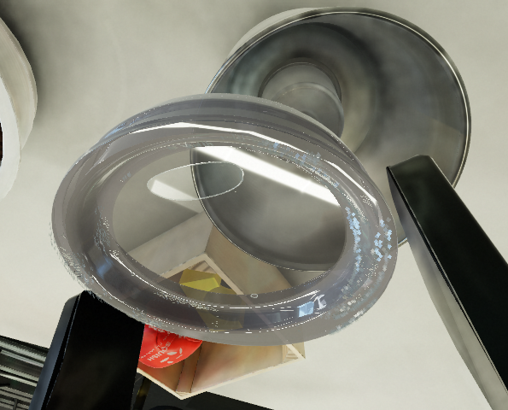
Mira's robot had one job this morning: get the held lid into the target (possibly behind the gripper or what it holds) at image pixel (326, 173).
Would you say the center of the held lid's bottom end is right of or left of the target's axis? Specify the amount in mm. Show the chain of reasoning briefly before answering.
Leading end at [234, 226], target at [326, 173]
Gap along the axis ≈ 10.5 mm
Pushed straight in, it lands at [238, 207]
Its miss has a component of 89.8 px left
Scale that way ≈ 3.31 px/mm
Offset = 89.8 / 3.31 = 27.1 mm
So: 27.1 mm left
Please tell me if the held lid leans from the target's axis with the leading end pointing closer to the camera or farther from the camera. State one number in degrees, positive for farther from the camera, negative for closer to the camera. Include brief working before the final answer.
If it were straight, the held lid would be seen about 37° from end-on
It's seen about 46° from end-on
Its rear end leans 46 - 37 = 9° farther from the camera, so its leading end points closer to the camera
So: -9
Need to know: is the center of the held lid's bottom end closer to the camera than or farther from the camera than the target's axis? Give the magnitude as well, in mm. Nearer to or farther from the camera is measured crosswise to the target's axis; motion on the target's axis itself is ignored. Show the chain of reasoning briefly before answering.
Leading end at [234, 226], target at [326, 173]
Gap along the axis ≈ 10.5 mm
Pushed straight in, it lands at [238, 207]
Its miss has a component of 28.2 px farther from the camera
Scale that way ≈ 2.91 px/mm
Offset = 28.2 / 2.91 = 9.7 mm
So: 9.7 mm farther
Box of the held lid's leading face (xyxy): [93, 90, 369, 295]
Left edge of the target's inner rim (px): [197, 181]
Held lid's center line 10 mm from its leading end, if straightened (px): [229, 250]
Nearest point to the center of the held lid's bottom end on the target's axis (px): [333, 190]
